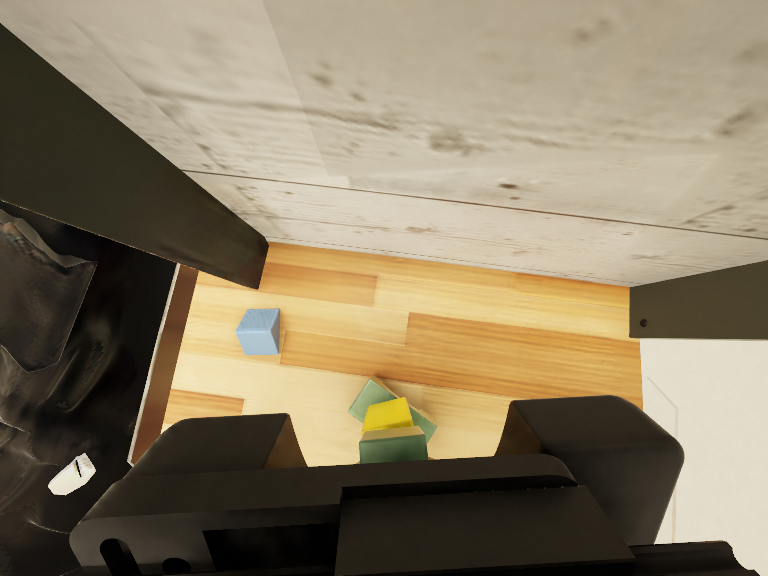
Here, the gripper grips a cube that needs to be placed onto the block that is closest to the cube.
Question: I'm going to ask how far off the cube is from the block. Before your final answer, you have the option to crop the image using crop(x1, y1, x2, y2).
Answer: crop(300, 390, 430, 520)
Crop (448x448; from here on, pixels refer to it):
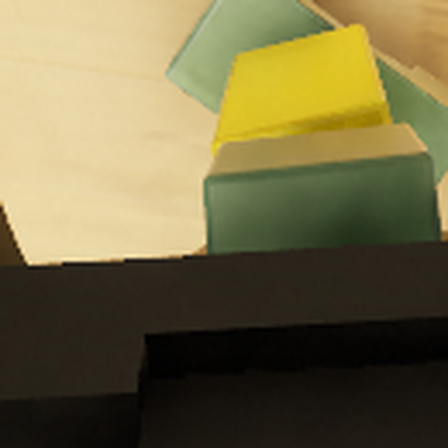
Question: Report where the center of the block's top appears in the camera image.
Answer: (318, 216)
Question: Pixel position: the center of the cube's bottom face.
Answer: (324, 238)
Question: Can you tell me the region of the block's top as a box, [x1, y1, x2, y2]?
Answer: [208, 99, 431, 337]
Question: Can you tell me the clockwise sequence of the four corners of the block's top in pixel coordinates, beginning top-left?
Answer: (208, 143), (385, 99), (431, 291), (249, 337)
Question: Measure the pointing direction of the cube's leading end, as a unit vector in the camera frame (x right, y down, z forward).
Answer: [0.01, 0.30, 0.95]
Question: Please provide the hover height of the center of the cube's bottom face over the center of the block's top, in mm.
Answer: 7.7 mm
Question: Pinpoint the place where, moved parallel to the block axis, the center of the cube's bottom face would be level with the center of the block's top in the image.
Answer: (323, 218)
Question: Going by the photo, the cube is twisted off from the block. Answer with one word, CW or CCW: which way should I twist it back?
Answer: CCW
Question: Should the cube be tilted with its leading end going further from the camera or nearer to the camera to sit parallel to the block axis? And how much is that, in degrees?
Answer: Nearer, 9°
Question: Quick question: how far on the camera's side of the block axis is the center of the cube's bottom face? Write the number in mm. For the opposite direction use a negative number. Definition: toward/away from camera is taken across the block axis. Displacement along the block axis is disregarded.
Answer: -0.3
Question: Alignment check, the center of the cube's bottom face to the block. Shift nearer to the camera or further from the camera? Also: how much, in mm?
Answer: Nearer, 0.3 mm
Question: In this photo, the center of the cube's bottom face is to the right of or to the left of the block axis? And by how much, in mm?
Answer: Right, 0.7 mm
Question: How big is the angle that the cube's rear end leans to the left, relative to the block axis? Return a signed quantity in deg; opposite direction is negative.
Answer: -1
